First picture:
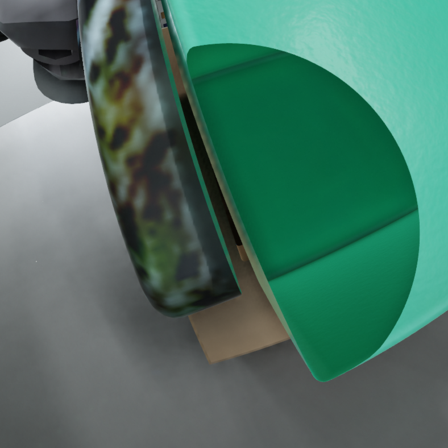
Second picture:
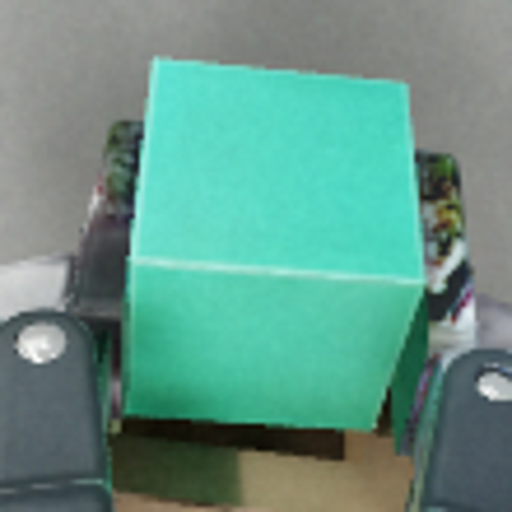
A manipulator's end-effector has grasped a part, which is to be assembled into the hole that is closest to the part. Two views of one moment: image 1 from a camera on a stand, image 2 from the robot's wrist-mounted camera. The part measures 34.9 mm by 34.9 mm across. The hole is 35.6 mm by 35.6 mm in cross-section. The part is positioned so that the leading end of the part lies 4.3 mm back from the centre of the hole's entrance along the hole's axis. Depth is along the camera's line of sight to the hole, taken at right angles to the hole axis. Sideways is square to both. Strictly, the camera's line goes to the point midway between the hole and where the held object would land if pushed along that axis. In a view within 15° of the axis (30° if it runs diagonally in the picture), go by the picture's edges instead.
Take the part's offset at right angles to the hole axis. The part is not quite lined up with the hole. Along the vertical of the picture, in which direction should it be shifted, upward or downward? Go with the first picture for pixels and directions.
Upward
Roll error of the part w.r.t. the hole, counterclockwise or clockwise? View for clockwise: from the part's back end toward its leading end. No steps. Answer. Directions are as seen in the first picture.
counterclockwise
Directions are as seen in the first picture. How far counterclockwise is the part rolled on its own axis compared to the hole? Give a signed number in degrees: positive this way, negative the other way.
4
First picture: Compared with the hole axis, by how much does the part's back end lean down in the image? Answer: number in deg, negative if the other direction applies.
-6
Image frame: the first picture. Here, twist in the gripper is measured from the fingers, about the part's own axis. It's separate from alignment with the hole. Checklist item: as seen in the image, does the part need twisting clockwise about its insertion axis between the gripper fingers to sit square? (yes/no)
Yes
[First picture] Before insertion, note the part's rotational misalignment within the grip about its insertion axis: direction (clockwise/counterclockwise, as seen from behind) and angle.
Counterclockwise, 2°
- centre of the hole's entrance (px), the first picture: (307, 134)
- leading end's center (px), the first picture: (317, 141)
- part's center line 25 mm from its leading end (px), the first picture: (383, 72)
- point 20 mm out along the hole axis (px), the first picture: (351, 104)
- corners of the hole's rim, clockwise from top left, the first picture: (184, 67), (359, 31), (415, 197), (242, 262)
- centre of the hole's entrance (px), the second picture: (247, 351)
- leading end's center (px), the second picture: (252, 321)
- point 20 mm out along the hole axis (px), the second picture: (262, 257)
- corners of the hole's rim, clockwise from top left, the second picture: (146, 252), (364, 281), (363, 464), (108, 433)
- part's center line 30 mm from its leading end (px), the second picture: (276, 188)
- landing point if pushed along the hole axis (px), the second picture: (249, 340)
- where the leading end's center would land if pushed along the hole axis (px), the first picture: (310, 145)
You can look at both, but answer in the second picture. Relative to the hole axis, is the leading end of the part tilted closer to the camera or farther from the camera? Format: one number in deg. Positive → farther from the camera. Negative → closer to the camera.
7
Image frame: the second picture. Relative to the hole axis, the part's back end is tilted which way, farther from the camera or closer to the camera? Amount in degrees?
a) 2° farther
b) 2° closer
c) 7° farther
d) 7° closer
d
